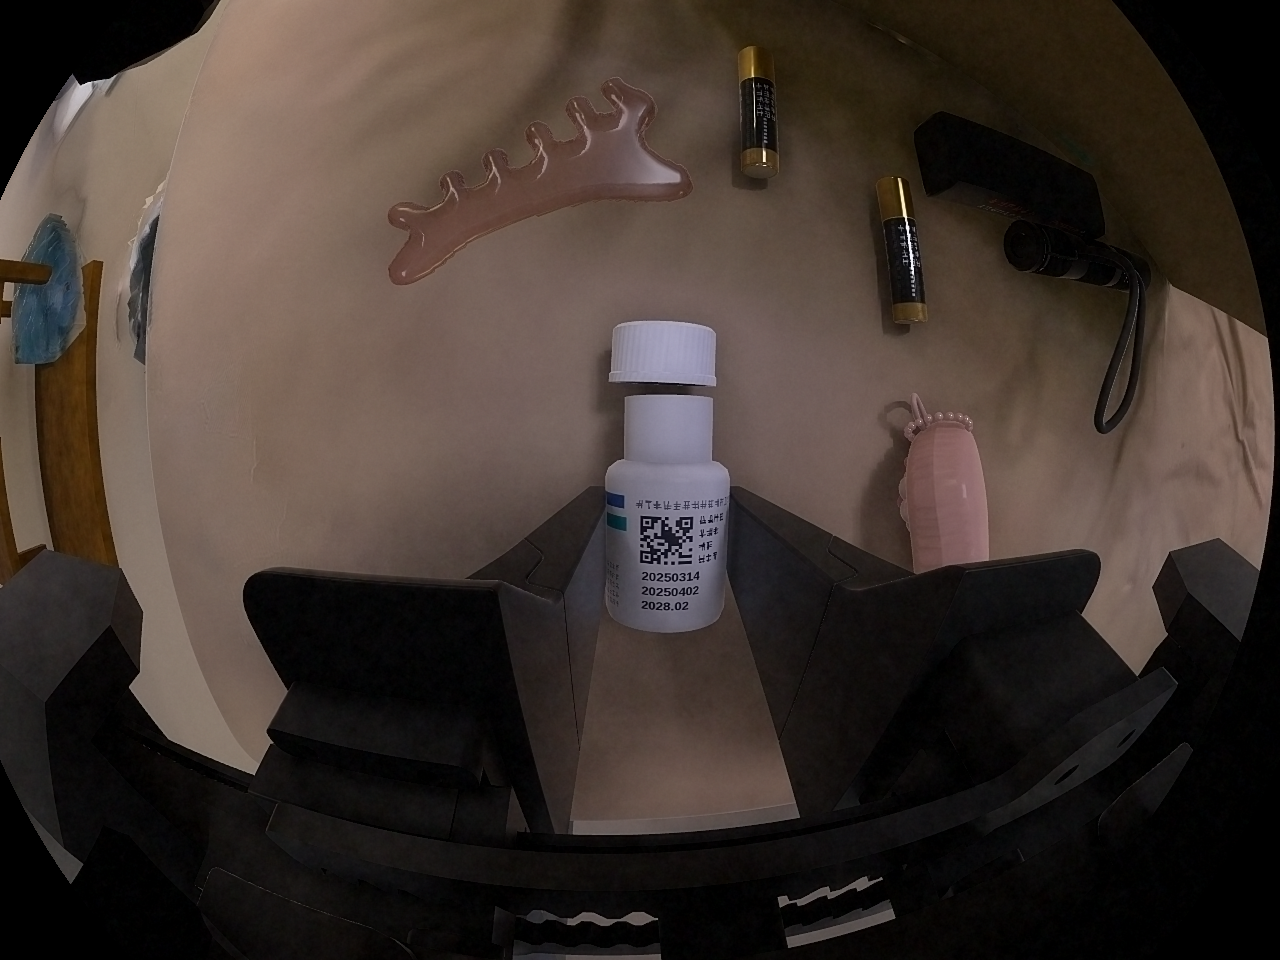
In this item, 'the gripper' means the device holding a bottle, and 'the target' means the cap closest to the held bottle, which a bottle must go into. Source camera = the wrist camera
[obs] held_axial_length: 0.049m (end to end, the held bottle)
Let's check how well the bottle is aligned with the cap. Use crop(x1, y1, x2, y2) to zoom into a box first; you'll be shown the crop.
crop(500, 280, 880, 660)
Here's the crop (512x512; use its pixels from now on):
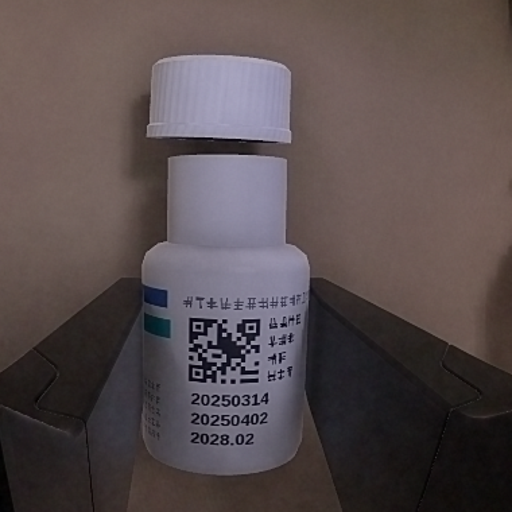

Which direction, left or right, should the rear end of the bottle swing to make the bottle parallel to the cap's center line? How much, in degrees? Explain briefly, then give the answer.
Leading end at (227, 158)
30 mm back along its center line: (224, 343)
If it were straight, that would be at (218, 340)
The difference has a component of 5.7 px right
At about 6.03 px/mm, that's 5.7 / 6.03 = 0.9 mm
Its rear end leans asin(0.9 / 30) = 2° that way, so its leading end points left
So: 2 degrees left

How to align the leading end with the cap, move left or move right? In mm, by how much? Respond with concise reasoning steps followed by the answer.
Leading end at (227, 158), cap at (218, 139)
Gap along the axis ≈ 3.2 mm
Pushed straight in, it lands at (228, 138)
Its miss has a component of 9.4 px right
Scale that way ≈ 6.03 px/mm
Offset = 9.4 / 6.03 = 1.6 mm
So: 1.6 mm left

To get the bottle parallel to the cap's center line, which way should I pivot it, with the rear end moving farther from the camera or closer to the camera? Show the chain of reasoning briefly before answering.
If it were straight, the bottle would be seen about 90° from end-on
It's seen about 86° from end-on
Its rear end leans 90 - 86 = 4° closer to the camera, so its leading end points farther from the camera
So: farther
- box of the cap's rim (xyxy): [157, 136, 280, 142]
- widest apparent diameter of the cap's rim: 123 px
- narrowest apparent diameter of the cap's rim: 3 px
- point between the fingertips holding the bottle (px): (209, 307)
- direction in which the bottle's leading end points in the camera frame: [0.01, -0.99, -0.10]
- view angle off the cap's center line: 89 degrees
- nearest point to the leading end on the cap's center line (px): (218, 158)
